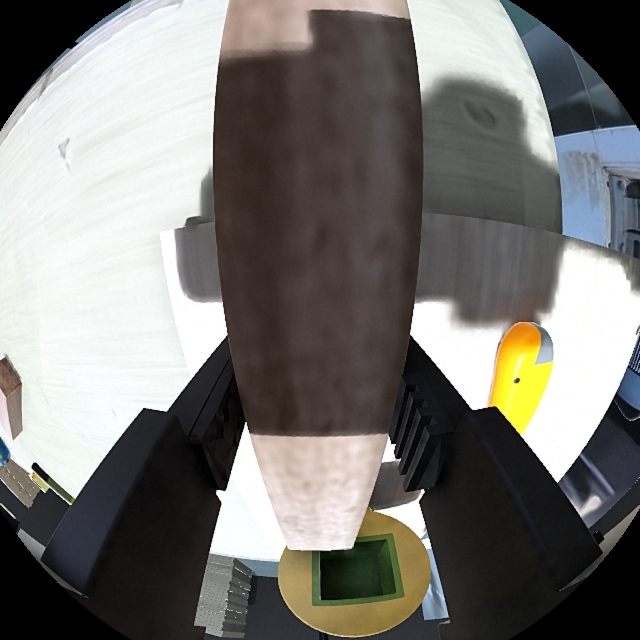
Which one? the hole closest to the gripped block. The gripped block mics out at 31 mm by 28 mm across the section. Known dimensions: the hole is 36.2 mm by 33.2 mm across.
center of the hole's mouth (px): (356, 569)
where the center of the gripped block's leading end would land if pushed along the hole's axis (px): (320, 532)

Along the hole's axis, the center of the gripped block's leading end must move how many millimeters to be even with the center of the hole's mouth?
Can't tell exactly from nearly end-on: roughly 4 to 20 mm. A side view would help.
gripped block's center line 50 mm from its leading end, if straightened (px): (317, 478)

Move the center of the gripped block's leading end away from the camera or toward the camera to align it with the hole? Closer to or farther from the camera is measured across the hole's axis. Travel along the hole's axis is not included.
toward
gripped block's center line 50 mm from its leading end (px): (319, 482)
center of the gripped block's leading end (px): (319, 526)

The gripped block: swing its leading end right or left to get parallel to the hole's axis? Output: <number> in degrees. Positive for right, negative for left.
+1
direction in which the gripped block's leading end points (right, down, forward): [0.00, 0.92, 0.40]

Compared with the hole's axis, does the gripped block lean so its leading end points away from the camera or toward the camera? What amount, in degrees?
away, 2°

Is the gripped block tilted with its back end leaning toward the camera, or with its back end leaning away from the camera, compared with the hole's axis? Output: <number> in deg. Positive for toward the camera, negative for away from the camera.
+2
